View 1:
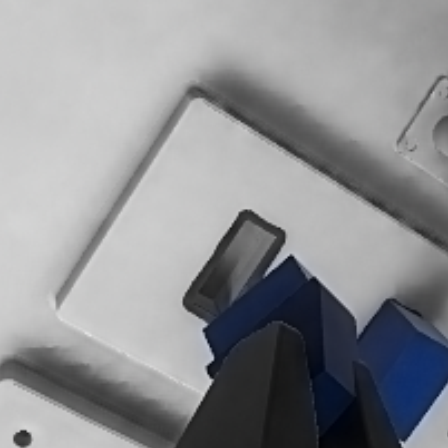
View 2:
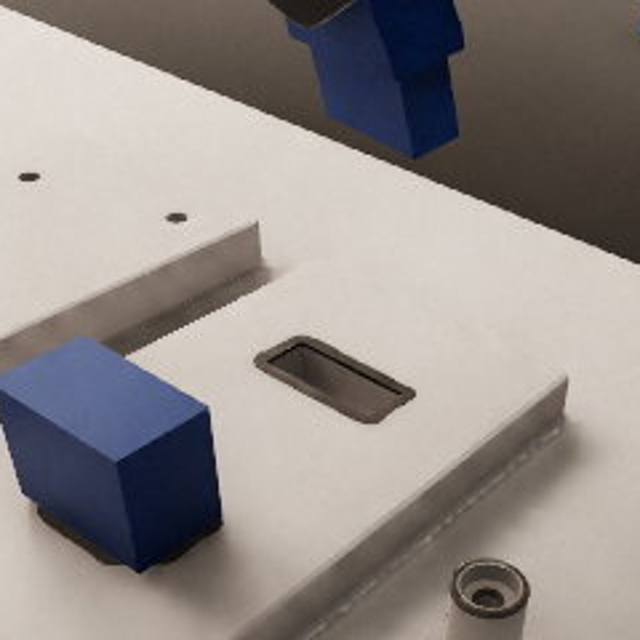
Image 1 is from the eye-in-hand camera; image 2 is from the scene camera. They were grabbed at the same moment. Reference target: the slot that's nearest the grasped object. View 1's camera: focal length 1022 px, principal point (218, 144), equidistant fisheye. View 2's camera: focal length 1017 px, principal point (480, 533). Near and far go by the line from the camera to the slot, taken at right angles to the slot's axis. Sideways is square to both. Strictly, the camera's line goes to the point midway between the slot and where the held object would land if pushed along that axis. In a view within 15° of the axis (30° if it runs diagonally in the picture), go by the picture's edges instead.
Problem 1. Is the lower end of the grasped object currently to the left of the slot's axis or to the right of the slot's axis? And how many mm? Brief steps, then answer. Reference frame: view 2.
Leading end at (391, 125), slot at (333, 377)
Gap along the axis ≈ 35.1 mm
Pushed straight in, it lands at (385, 369)
Its miss has a component of 52.0 px to the right
Scale that way ≈ 7.07 px/mm
Offset = 52.0 / 7.07 = 7.4 mm
So: right, 7.4 mm

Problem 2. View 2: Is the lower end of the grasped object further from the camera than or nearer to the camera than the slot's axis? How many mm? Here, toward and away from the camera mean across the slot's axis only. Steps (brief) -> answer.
View 2: leading end at (391, 125), slot at (333, 377)
View 1: leading end at (259, 304), slot at (234, 270)
Let g be the gap along the axis, d the offset away from view 2's camera, and s the offset to the right in view 2
s ≈ 7.4 mm
In view 2 it looks 29.9 mm out along the axis: 0.82 g + 0.57 d - 0.02 s = 29.9
In view 1 it looks 0.6 mm across the axis (right is positive): -0.93 d + 0.36 s = 0.6
Solving: g = 35.1 mm, d = 2.2 mm
So: further, 2.2 mm

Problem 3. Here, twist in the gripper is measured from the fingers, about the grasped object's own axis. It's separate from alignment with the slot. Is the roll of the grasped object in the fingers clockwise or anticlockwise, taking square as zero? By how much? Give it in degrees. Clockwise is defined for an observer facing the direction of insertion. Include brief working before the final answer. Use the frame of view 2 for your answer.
Across its leading end, its midline runs from (368, 136) to (413, 114)
Square in the fingers, that would run from (372, 138) to (409, 112)
So it's rolled about 13° clockwise
So: clockwise, 13°

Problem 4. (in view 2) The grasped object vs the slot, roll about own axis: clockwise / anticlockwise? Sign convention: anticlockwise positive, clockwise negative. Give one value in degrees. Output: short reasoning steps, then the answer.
Across its leading end, its midline runs from (368, 136) to (413, 114)
Matched to the slot, that would run from (373, 138) to (408, 112)
So it's rolled about 15° clockwise
So: -15

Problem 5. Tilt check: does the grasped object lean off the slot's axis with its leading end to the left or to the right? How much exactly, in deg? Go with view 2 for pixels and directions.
right, 13°

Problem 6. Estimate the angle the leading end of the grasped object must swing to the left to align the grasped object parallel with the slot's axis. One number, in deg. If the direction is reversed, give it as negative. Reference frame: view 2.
13

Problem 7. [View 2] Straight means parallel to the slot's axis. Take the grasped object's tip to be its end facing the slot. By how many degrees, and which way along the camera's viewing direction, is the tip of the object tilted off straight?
3° away from the camera

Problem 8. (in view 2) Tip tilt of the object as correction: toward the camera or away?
As correction, the tip should be tilted 3° toward the camera.

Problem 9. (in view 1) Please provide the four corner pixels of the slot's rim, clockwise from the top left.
(246, 218), (278, 237), (222, 320), (190, 302)

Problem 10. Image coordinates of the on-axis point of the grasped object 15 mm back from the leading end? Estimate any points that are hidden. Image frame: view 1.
(289, 360)

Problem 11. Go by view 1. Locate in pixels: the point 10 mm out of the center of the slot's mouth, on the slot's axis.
(245, 288)

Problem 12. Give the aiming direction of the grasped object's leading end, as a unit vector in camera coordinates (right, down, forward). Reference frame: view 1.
[-0.26, -0.41, 0.87]

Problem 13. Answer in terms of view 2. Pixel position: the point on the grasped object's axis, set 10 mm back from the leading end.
(373, 40)

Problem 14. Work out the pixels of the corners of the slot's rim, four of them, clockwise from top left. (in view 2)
(264, 361), (301, 340), (403, 393), (368, 417)

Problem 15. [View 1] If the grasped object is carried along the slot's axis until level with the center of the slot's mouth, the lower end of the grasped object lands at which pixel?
(218, 236)
